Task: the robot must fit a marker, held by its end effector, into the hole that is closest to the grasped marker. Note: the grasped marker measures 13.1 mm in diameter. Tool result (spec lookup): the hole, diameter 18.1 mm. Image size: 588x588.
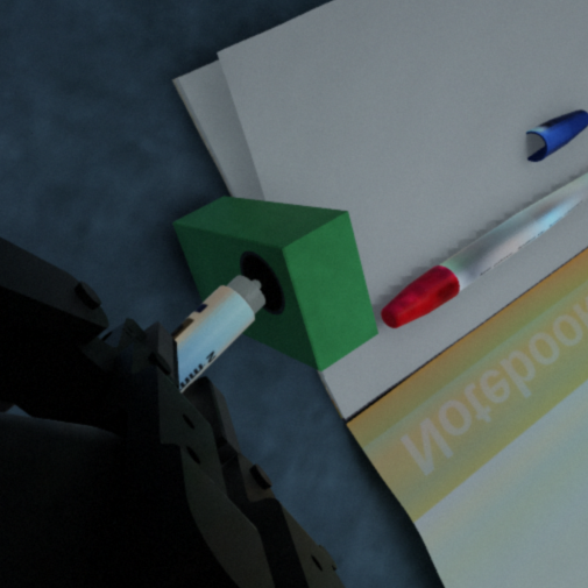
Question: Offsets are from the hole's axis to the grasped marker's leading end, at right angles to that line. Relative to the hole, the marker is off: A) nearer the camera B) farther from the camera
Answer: A
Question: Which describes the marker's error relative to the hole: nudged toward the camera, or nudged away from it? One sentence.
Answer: It's nudged toward the camera.
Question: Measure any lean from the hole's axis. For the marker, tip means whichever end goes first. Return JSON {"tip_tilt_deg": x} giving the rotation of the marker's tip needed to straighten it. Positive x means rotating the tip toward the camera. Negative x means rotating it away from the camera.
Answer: {"tip_tilt_deg": -3}
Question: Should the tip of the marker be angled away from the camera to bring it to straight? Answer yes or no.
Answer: yes
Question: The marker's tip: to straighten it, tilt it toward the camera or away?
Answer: Away, by 3°.
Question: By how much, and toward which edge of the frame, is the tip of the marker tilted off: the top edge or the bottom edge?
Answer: 13° toward the top edge
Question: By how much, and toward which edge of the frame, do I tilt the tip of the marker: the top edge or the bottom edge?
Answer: 13° toward the bottom edge
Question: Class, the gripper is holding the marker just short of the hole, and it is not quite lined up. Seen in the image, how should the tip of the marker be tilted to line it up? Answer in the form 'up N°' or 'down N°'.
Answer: down 13°
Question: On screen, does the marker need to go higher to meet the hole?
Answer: No
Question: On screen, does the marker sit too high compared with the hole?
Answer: Yes
